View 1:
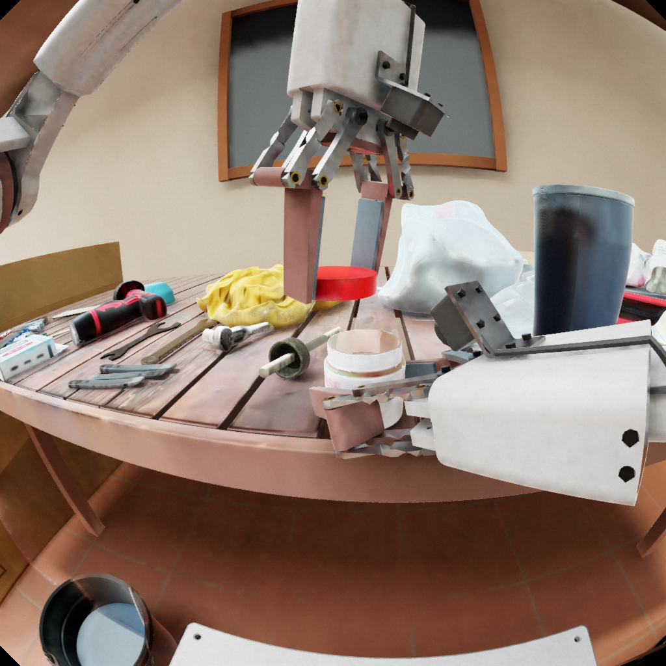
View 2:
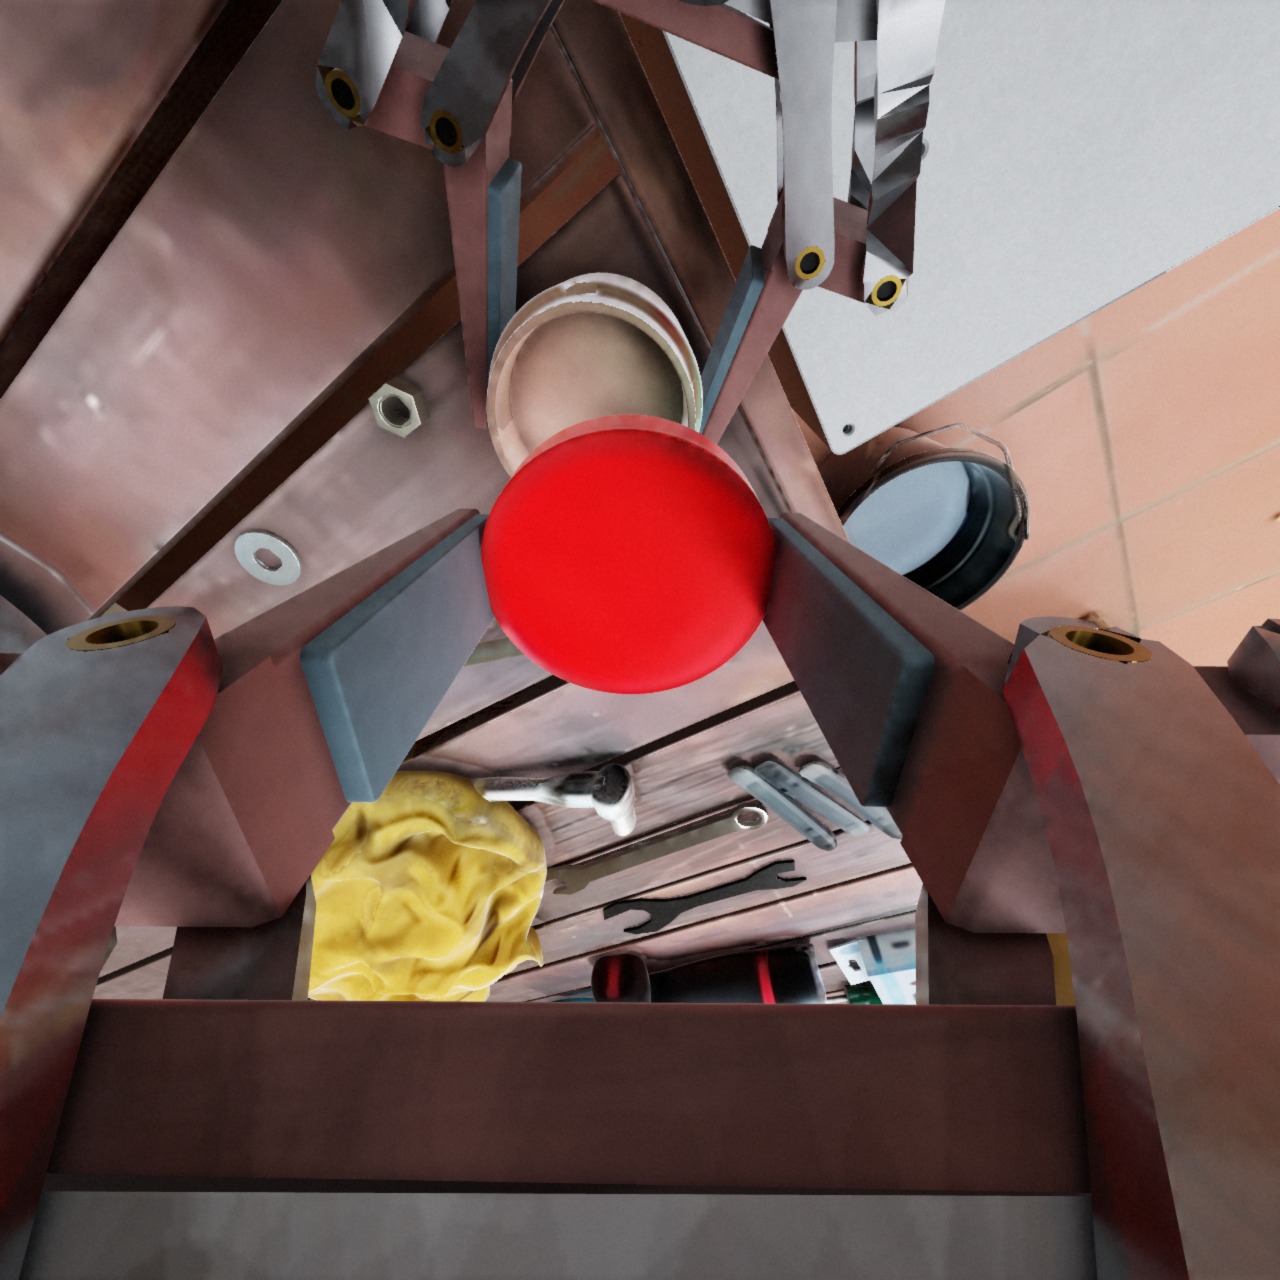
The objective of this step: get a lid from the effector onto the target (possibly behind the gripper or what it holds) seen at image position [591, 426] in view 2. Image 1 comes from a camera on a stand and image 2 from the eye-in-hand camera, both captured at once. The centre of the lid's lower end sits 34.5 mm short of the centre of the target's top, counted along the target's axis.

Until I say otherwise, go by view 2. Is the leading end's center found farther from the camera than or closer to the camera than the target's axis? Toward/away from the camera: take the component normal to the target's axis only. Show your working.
View 2: leading end at (629, 556), target at (591, 426)
View 1: leading end at (334, 290), target at (364, 340)
Let g be the gap along the axis, d the offset away from view 2's camera, and s the offset to the right in view 2
s ≈ 12.2 mm
In view 2 it looks 21.7 mm out along the axis: 0.27 g + 0.95 d - 0.16 s = 21.7
In view 1 it looks 33.0 mm out along the axis: 0.94 g + 0.25 d - 0.25 s = 33.0
Solving: g = 34.3 mm, d = 15.1 mm
Answer: farther
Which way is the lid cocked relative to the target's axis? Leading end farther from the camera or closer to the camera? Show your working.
Leading end at (629, 556)
10 mm back along its center line: (628, 578)
If it were straight, that would be at (629, 581)
The difference has a component of 2.1 px closer to the camera
At about 4.42 px/mm, that's 2.1 / 4.42 = 0.5 mm
Its back end leans asin(0.5 / 10) = 3° that way, so its leading end points farther from the camera
Answer: farther
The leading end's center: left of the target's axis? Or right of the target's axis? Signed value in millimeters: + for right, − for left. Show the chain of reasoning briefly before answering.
Leading end at (629, 556), target at (591, 426)
Gap along the axis ≈ 34.5 mm
Pushed straight on, it lands at (632, 492)
Its miss has a component of 48.3 px right
Scale that way ≈ 3.95 px/mm
Offset = 48.3 / 3.95 = 12.2 mm
Answer: 12.2
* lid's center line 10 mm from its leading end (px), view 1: (334, 275)
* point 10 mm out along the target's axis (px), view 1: (364, 326)
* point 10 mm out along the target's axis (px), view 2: (588, 438)
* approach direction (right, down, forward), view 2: [0.00, -0.62, 0.79]
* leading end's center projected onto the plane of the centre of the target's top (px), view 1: (336, 339)
